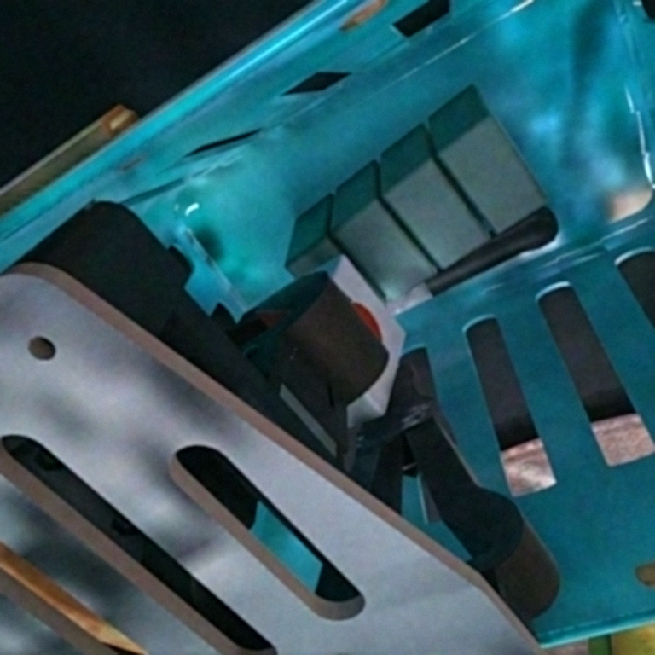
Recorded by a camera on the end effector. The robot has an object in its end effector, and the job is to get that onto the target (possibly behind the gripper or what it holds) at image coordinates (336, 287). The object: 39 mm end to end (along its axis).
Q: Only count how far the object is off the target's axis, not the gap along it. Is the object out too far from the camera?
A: No
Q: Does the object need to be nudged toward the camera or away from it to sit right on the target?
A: Away from it
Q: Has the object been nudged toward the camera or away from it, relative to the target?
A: Toward it
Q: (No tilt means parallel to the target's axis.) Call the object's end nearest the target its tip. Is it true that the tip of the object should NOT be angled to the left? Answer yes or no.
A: no
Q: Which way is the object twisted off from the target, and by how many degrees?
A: Clockwise, 2°
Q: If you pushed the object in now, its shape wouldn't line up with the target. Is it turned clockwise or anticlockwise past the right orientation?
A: It's turned clockwise past it.
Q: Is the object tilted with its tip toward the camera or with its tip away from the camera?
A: It's tilted 3° with its tip toward the camera.
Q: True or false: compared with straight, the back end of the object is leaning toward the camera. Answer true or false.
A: false
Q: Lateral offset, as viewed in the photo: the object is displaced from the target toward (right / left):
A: Right
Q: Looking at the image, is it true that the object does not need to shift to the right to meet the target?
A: Yes
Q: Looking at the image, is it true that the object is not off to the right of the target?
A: No
